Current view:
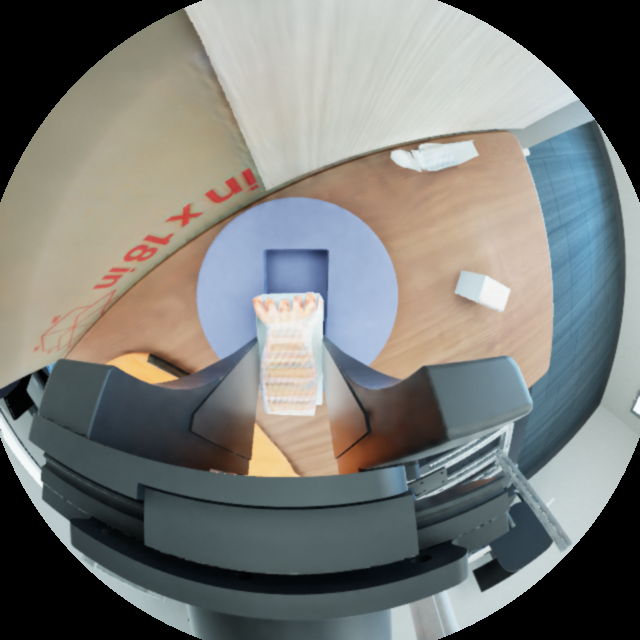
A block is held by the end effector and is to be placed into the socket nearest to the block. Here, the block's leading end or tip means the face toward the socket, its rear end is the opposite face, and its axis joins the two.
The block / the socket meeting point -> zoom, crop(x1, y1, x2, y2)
crop(160, 180, 400, 420)
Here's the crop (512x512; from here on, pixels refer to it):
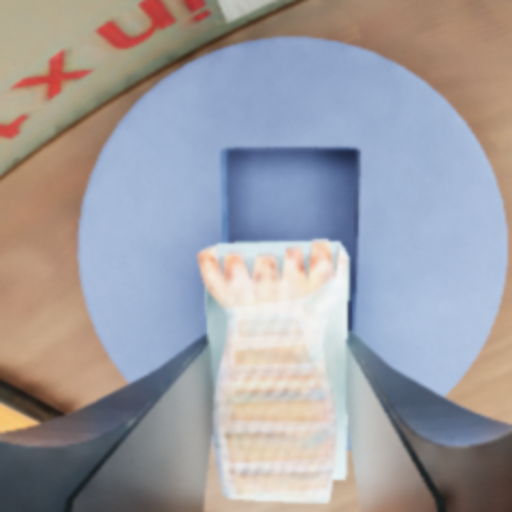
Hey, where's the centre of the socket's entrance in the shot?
(290, 267)
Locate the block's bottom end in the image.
(281, 350)
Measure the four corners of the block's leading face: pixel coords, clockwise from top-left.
(216, 242), (341, 240), (340, 443), (230, 445)
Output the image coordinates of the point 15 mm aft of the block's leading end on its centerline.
(279, 369)
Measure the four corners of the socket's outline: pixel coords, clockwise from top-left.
(220, 148), (360, 148), (353, 375), (229, 375)
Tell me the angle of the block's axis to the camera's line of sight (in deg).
21
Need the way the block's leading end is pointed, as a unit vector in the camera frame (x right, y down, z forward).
[-0.08, -0.25, 0.96]
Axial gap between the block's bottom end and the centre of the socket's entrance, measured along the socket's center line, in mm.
Unclear from nearly end-on: about 0 to 15 mm. A look from the side would settle it.
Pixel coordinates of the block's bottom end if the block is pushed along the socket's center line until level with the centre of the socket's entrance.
(281, 347)
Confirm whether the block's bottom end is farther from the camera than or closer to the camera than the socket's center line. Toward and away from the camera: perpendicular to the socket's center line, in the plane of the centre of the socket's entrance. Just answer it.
farther
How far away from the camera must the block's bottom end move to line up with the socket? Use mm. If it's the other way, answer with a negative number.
-25.5
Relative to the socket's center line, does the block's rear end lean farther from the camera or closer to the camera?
closer
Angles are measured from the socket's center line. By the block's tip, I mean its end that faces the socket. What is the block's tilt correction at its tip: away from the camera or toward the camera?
The tip needs 3° toward the camera.
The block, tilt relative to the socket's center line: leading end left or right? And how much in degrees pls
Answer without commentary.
1° left
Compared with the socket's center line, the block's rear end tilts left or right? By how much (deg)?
1° right
